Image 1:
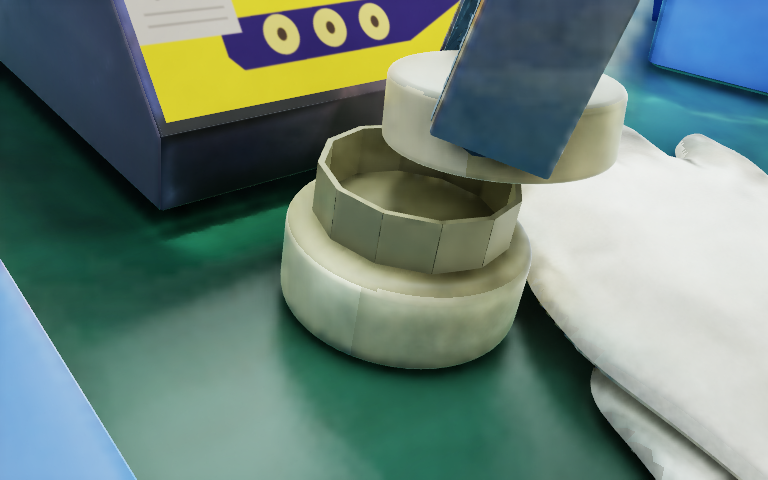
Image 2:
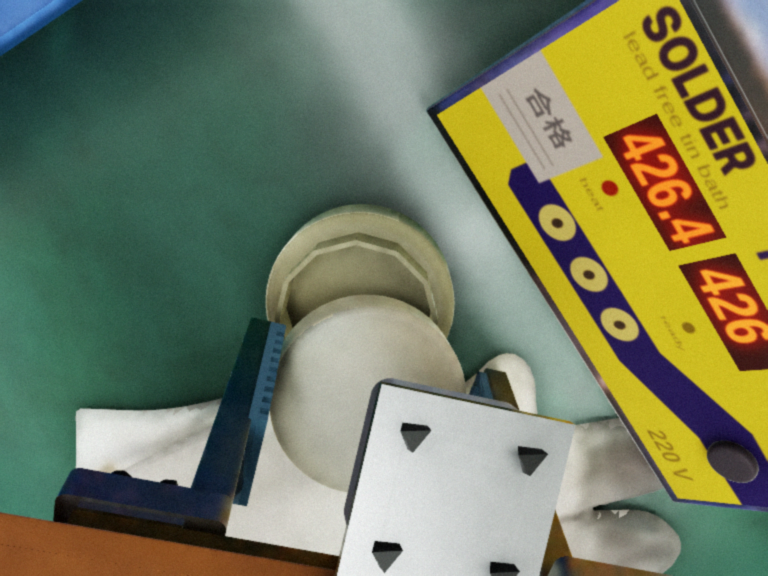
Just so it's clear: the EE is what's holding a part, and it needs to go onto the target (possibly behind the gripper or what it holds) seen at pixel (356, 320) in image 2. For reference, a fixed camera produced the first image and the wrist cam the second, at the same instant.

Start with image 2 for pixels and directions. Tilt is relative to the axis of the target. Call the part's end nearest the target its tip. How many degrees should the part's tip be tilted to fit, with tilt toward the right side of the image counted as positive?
7°

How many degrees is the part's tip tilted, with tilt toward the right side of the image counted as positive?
-7°

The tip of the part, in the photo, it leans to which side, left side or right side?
left

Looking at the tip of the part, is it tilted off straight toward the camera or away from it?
Away

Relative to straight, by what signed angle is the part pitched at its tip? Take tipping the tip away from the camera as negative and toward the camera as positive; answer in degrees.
-5°

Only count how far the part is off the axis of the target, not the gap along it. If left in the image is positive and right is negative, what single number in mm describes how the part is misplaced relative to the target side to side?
-6.0 mm

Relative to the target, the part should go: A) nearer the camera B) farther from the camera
A

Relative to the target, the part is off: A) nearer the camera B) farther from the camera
B
